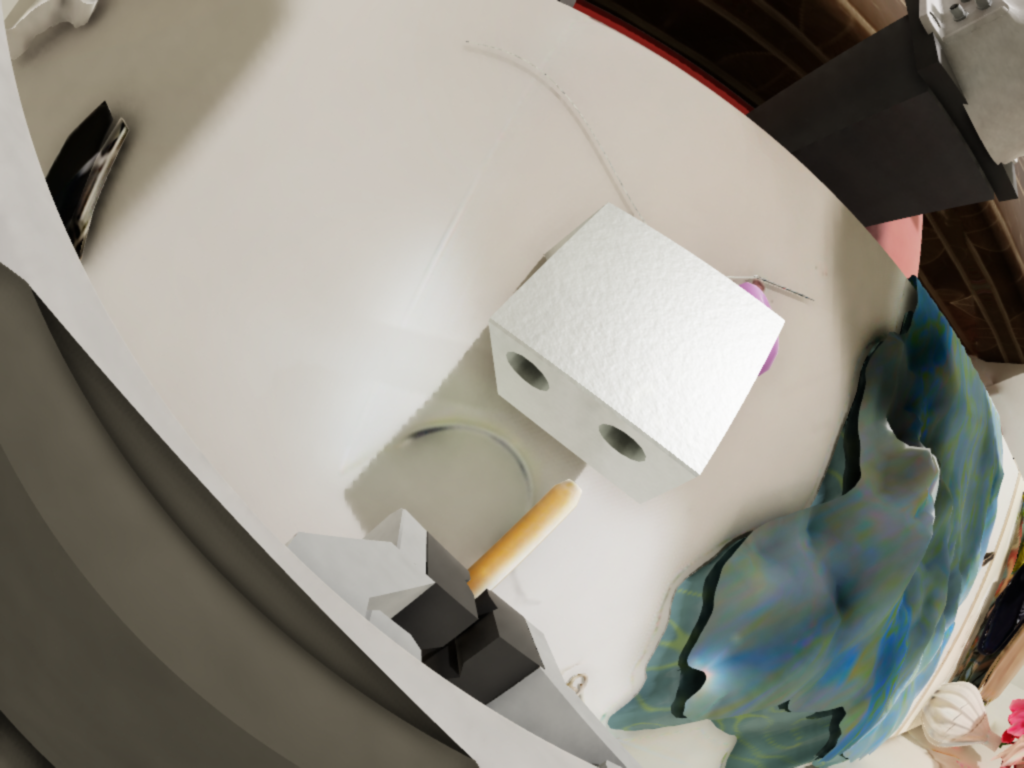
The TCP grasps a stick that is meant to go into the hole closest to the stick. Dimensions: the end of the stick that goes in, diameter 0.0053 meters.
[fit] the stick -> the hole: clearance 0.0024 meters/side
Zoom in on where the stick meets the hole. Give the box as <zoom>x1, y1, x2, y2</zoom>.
<zoom>480, 400, 710, 630</zoom>
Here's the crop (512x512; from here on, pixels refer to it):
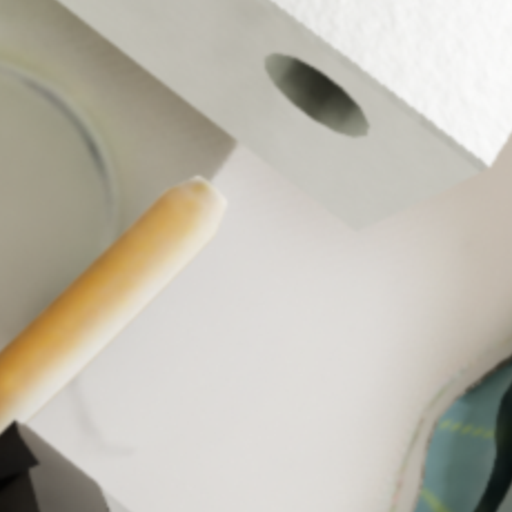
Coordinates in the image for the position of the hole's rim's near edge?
(330, 78)
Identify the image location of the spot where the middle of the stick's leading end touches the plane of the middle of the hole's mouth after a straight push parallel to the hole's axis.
(291, 88)
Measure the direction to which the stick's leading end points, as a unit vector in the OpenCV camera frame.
[0.71, -0.66, 0.26]
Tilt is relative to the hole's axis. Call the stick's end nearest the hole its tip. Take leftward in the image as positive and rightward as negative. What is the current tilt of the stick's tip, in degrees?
-5.3°
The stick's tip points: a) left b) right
b
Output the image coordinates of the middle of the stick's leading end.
(212, 190)
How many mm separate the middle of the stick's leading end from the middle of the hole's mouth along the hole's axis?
10.3 mm
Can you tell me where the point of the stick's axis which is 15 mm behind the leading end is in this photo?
(70, 332)
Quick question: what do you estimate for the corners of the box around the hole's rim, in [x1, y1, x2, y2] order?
[264, 53, 368, 136]
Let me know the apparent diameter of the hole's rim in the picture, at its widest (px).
129
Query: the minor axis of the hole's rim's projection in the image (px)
43
